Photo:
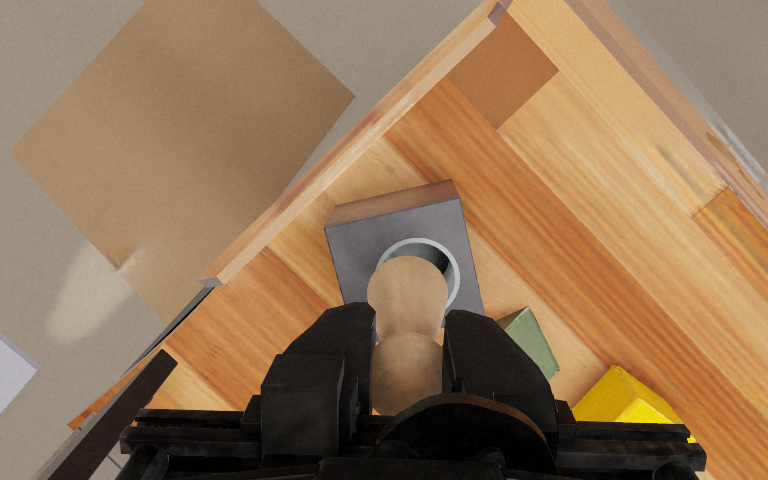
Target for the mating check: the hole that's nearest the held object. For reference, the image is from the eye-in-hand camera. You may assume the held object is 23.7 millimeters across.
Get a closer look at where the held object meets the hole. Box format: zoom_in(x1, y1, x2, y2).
zoom_in(270, 160, 510, 400)
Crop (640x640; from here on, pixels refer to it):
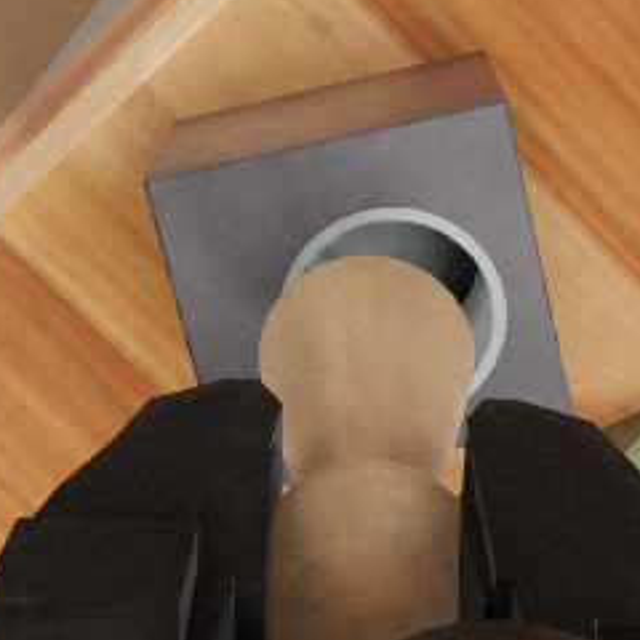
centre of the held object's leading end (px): (366, 356)
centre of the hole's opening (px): (392, 318)
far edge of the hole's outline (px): (396, 413)
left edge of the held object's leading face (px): (259, 360)
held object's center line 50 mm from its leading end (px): (369, 576)
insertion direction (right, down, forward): [0.03, -0.24, 0.97]
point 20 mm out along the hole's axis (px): (396, 371)
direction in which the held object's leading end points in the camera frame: [0.03, -0.29, 0.96]
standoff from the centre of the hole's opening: 22 mm
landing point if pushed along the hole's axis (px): (365, 300)

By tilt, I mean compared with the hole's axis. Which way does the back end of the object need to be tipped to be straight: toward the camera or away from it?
The back end needs to be tipped toward the camera.

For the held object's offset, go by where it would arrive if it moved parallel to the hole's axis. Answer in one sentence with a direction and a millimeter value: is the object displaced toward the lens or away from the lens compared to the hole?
It is displaced 2 mm toward the lens.

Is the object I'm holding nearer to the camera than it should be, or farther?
It's nearer than it should be.

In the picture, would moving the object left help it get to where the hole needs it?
No

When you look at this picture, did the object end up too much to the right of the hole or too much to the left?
left
